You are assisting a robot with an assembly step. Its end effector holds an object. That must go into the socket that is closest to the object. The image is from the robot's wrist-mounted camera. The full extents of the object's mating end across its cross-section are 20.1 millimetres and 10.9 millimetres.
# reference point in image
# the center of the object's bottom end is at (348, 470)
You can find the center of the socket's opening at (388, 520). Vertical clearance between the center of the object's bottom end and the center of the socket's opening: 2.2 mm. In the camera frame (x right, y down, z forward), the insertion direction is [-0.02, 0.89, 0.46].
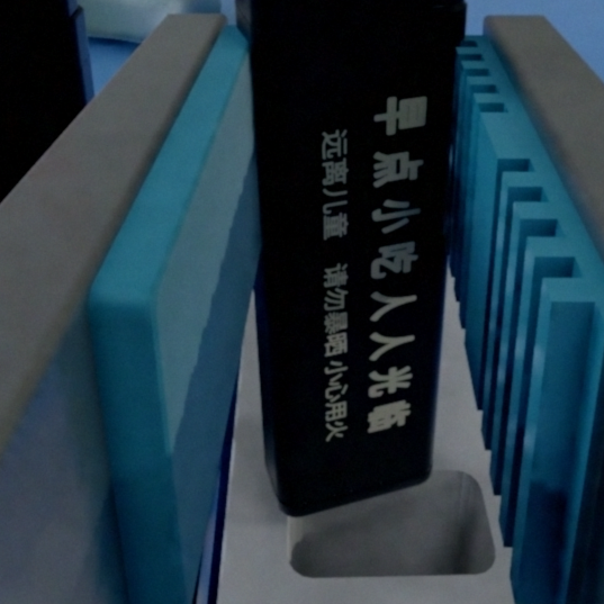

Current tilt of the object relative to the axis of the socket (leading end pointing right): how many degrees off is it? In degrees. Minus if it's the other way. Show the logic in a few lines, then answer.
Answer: Leading end at (348, 470)
50 mm back along its center line: (349, 117)
If it were straight, that would be at (359, 108)
The difference has a component of 8.7 px left
At about 10.13 px/mm, that's 8.7 / 10.13 = 0.9 mm
Its tail end leans asin(0.9 / 50) = 1° that way, so its leading end points right
Final answer: 1
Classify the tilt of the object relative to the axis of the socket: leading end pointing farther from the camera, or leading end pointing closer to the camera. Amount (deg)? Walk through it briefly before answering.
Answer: If it were straight, the object would be seen about 43° from end-on
It's seen about 40° from end-on
Its tail end leans 43 - 40 = 3° closer to the camera, so its leading end points farther from the camera
Final answer: 3 degrees farther
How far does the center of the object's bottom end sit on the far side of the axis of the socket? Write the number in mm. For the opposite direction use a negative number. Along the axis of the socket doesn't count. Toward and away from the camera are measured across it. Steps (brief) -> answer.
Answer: Leading end at (348, 470), socket at (388, 520)
Gap along the axis ≈ 2.2 mm
Pushed straight in, it lands at (347, 482)
Its miss has a component of 35.0 px farther from the camera
Scale that way ≈ 6.5 px/mm
Offset = 35.0 / 6.5 = 5.4 mm
Final answer: 5.4
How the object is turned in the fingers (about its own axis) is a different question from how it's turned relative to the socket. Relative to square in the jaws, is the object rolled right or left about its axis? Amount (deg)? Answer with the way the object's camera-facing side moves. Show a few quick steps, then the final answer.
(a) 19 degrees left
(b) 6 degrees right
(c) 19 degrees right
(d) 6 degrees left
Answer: Across its leading end, its midline runs from (270, 490) to (421, 450)
Square in the fingers, that would run from (268, 469) to (427, 470)
So it's rolled about 19° right
Final answer: c
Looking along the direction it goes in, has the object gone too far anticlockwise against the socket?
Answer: Yes
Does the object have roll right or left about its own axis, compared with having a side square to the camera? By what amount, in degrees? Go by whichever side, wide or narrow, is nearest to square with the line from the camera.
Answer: 18 degrees right
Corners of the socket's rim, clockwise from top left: (288, 472), (477, 469), (501, 574), (286, 578)
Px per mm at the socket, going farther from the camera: 6.8
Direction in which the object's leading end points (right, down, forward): [0.00, 0.87, 0.50]
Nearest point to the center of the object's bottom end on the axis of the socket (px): (389, 507)
